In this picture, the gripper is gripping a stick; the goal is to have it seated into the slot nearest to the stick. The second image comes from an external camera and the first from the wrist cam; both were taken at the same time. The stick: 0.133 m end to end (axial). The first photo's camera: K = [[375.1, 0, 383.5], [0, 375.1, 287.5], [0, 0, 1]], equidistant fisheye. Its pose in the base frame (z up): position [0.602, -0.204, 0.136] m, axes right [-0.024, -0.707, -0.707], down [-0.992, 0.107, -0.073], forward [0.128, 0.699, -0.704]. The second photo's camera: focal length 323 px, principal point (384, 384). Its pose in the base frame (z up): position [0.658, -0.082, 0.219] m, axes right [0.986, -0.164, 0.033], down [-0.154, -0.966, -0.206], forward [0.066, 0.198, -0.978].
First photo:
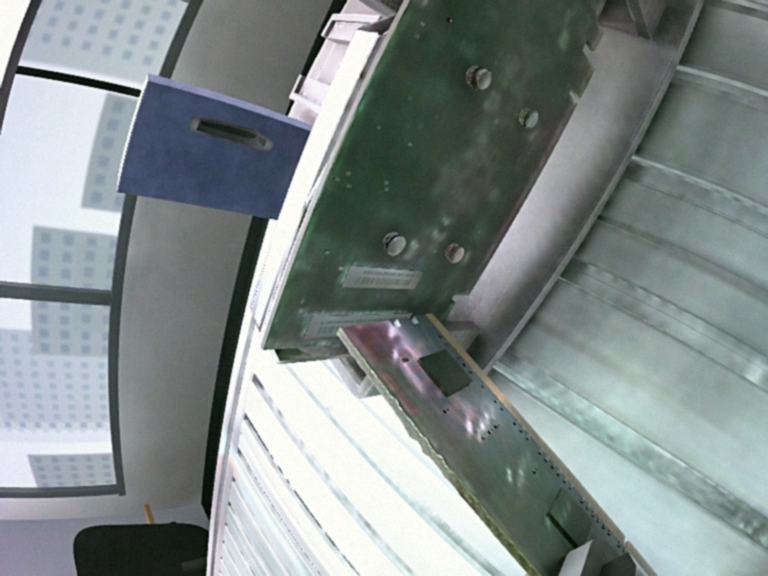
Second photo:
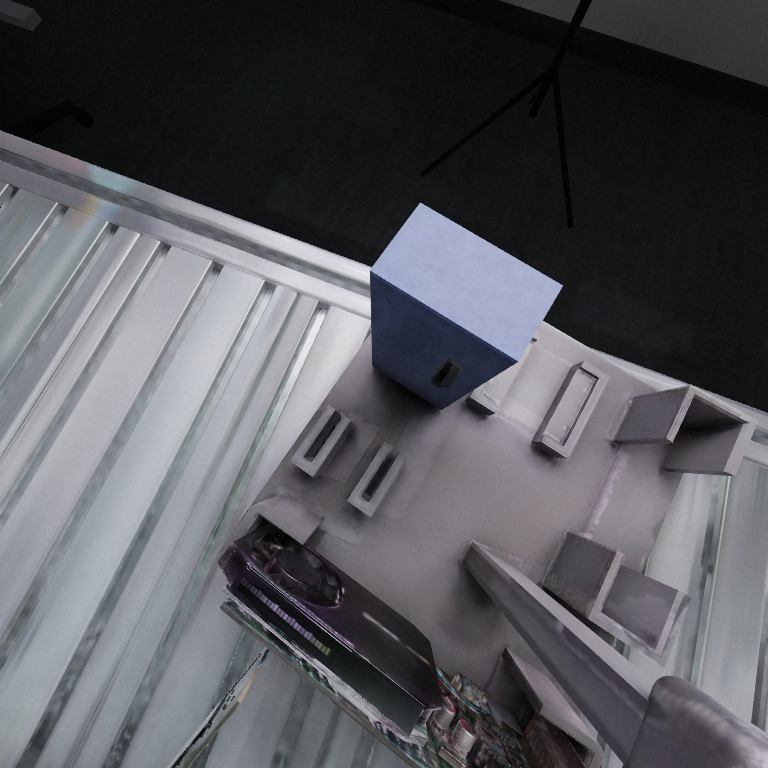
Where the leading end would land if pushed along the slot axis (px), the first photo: (236, 135)
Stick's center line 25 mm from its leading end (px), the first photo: (470, 416)
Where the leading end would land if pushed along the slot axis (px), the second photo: (443, 376)

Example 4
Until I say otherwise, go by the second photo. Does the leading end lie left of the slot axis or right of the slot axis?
Left

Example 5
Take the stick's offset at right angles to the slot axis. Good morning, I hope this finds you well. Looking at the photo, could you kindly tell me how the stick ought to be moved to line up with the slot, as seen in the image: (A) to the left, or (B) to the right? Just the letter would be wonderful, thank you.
B

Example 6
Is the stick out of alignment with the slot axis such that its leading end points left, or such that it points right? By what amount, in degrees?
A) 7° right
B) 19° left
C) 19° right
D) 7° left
A

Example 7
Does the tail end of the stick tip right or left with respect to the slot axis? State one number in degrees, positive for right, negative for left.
-7
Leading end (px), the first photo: (391, 321)
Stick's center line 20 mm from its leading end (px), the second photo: (224, 707)
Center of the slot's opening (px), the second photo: (445, 376)
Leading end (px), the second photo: (260, 664)
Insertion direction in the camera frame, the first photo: [-0.54, -0.59, 0.60]
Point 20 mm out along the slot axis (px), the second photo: (421, 414)

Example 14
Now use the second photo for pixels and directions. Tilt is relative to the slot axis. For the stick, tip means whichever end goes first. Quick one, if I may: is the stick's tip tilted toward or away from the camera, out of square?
Toward

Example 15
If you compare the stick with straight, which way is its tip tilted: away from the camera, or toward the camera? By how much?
Toward the camera, 9 degrees
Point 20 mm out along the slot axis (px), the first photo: (243, 145)
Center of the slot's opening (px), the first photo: (233, 133)

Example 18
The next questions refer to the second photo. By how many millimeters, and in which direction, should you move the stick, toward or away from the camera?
2 mm toward the camera

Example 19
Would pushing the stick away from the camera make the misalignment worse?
Yes
